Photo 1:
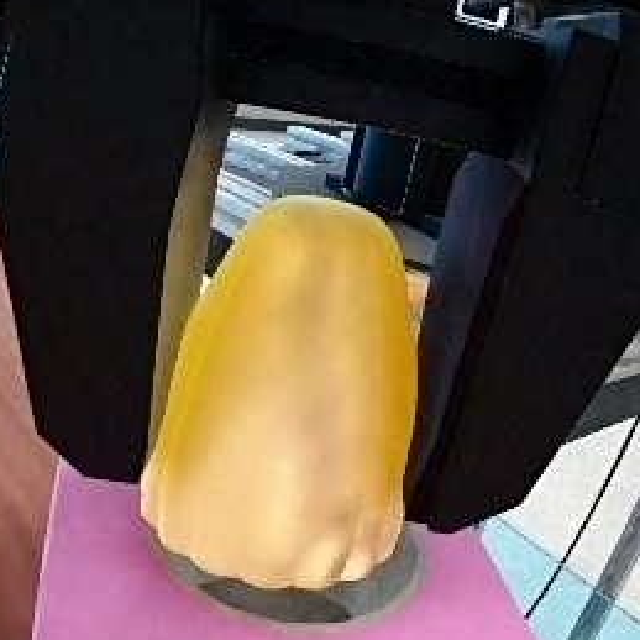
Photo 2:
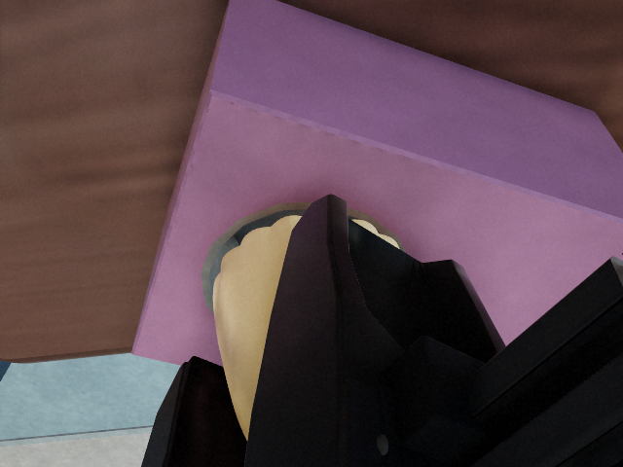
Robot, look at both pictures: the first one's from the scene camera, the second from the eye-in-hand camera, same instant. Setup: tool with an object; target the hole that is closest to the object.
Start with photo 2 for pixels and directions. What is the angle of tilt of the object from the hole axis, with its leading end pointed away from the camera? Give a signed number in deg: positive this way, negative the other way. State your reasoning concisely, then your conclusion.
If it were straight, the object would be seen about 42° from end-on
It's seen about 45° from end-on
Its tail end leans 45 - 42 = 3° away from the camera, so its leading end points toward the camera
Final answer: -3
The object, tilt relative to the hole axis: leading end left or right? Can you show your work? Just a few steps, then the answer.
Leading end at (312, 285)
10 mm back along its center line: (317, 333)
If it were straight, that would be at (313, 331)
The difference has a component of 4.6 px right
At about 6.74 px/mm, that's 4.6 / 6.74 = 0.7 mm
Its tail end leans asin(0.7 / 10) = 4° that way, so its leading end points left
Final answer: left
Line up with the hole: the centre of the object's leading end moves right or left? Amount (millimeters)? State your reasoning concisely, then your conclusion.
Leading end at (312, 285), hole at (307, 288)
Gap along the axis ≈ 2.5 mm
Pushed straight in, it lands at (312, 275)
Its miss has a component of 4.5 px right
Scale that way ≈ 6.13 px/mm
Offset = 4.5 / 6.13 = 0.7 mm
Final answer: 0.7 mm left
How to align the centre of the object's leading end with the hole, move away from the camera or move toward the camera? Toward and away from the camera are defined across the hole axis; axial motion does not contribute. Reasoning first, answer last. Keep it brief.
Photo 2: leading end at (312, 285), hole at (307, 288)
Photo 1: leading end at (271, 513), hole at (291, 529)
Let g be the gap along the axis, d the offset away from photo 2's camera, and s the offset to the right in photo 2
s ≈ 0.7 mm
In photo 2 it looks -0.4 mm out along the axis: 0.68 g + 0.74 d = -0.4
In photo 1 it looks -2.7 mm across the axis (right is positive): 0.8 d - 0.6 s = -2.7
Solving: g = 2.5 mm, d = -2.8 mm
Final answer: away
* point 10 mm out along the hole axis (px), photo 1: (305, 461)
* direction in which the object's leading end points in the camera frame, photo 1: [-0.20, 0.90, 0.39]
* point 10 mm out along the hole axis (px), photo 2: (308, 332)
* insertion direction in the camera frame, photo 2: [-0.01, -0.62, 0.79]
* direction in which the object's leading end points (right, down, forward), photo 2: [-0.08, -0.65, 0.75]
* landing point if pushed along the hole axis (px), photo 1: (267, 530)
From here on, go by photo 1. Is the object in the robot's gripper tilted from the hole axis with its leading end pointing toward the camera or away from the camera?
toward
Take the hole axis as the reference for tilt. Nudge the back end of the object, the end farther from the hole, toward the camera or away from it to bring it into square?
Toward the camera
